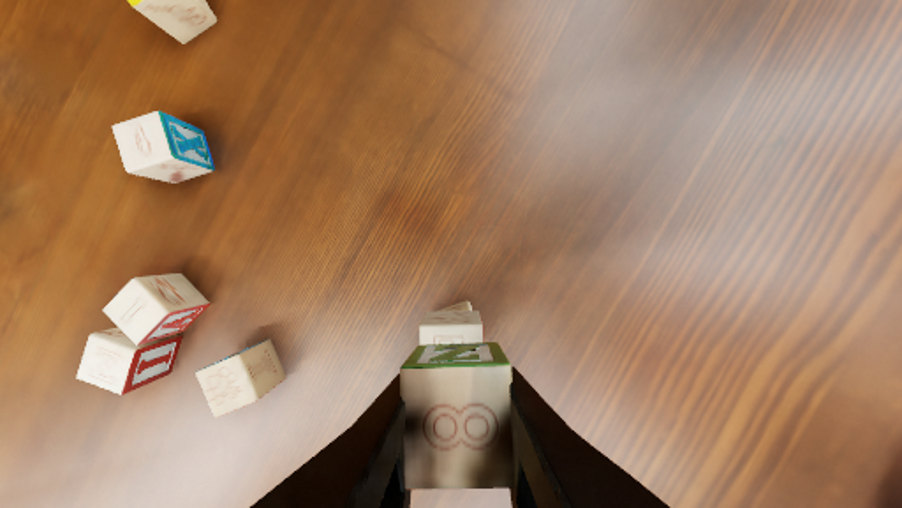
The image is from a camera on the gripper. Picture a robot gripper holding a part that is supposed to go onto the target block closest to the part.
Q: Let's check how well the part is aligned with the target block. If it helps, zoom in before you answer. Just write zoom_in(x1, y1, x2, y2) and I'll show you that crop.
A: zoom_in(340, 258, 590, 508)
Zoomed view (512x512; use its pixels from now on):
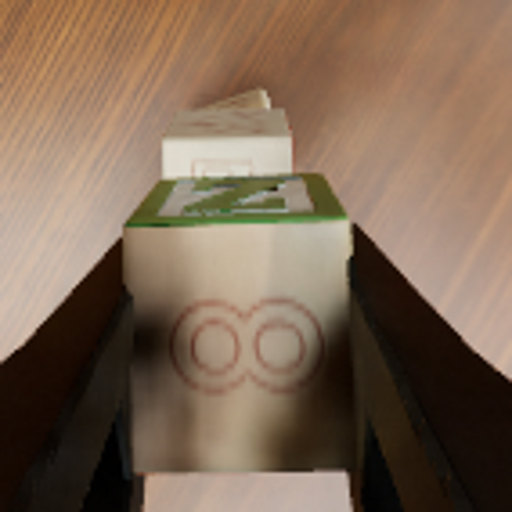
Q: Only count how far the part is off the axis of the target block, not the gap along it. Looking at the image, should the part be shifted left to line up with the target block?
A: Yes
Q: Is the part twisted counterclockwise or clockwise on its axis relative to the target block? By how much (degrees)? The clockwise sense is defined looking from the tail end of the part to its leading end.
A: counterclockwise, 2°
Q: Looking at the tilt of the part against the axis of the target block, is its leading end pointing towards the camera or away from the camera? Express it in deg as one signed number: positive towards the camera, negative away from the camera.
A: -8
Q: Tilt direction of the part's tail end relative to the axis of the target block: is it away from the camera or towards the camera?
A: towards
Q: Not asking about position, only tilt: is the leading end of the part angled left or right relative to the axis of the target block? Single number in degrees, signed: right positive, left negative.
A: +1
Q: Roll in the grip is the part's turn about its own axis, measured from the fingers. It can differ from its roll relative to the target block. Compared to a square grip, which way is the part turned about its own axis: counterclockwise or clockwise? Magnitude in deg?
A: counterclockwise, 2°
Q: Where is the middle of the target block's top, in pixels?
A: (228, 201)
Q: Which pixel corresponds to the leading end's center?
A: (244, 260)
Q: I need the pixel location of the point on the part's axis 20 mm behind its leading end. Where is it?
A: (242, 309)
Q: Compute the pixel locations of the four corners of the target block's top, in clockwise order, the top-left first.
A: (160, 138), (293, 137), (295, 263), (163, 264)
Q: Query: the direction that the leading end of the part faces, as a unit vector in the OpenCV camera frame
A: [0.05, 0.12, 0.99]
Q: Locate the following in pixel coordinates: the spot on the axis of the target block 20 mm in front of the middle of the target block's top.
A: (225, 241)
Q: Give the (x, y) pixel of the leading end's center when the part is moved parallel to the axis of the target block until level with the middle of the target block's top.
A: (244, 197)
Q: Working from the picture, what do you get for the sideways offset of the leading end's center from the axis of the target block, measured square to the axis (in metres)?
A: 0.0038 m
